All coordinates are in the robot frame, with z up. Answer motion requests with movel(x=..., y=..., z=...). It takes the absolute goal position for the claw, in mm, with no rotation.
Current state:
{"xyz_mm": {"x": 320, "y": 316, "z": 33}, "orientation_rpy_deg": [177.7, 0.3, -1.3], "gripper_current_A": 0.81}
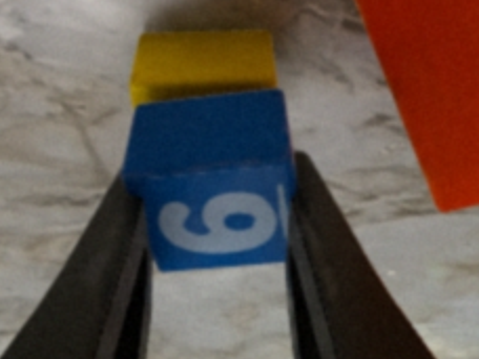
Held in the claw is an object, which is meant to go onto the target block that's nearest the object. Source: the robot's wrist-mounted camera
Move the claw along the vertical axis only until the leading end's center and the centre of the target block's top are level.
movel(x=320, y=316, z=30)
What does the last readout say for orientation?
[177.7, 0.3, -1.3]
